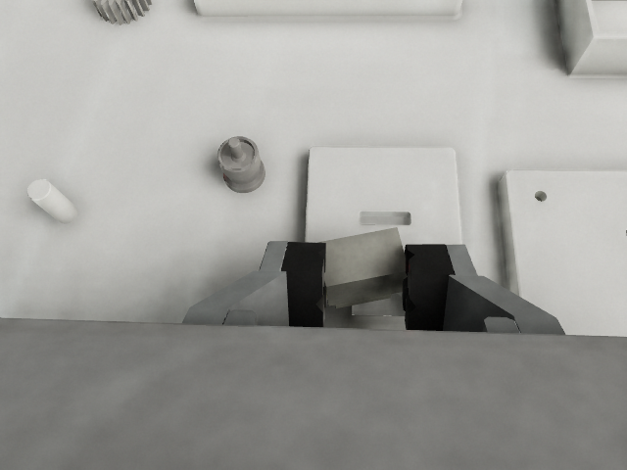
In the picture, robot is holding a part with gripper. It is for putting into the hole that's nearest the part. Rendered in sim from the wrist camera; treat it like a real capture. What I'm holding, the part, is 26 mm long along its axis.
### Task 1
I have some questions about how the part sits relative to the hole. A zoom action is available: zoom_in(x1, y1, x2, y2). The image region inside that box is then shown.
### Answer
zoom_in(250, 200, 430, 380)
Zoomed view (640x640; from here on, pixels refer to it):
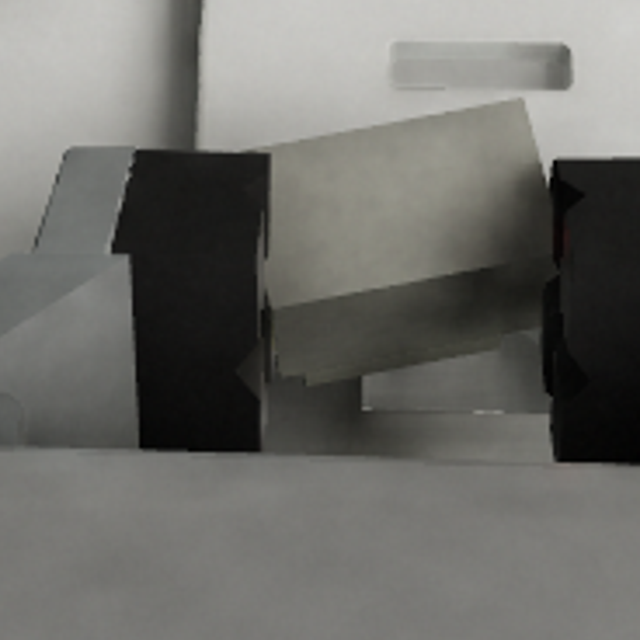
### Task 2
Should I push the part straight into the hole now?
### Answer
Not yet. Swing the part's rear end 3° towards the camera, pivoting on its lower end. Shift the part 7.2 mm right. Then guide it straight in.
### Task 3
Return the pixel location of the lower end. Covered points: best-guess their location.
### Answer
(392, 322)
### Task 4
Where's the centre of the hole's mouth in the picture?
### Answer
(473, 353)
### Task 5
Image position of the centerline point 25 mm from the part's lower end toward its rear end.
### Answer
(399, 207)
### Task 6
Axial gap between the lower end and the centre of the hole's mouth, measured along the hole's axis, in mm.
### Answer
4.4 mm
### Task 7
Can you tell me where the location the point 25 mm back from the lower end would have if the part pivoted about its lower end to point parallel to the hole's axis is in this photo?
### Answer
(407, 225)
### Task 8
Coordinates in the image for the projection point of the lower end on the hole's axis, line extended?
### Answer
(477, 339)
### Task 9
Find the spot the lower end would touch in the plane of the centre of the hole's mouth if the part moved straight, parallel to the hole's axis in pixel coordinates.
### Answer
(390, 336)
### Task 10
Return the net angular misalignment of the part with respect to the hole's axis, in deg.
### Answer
3°
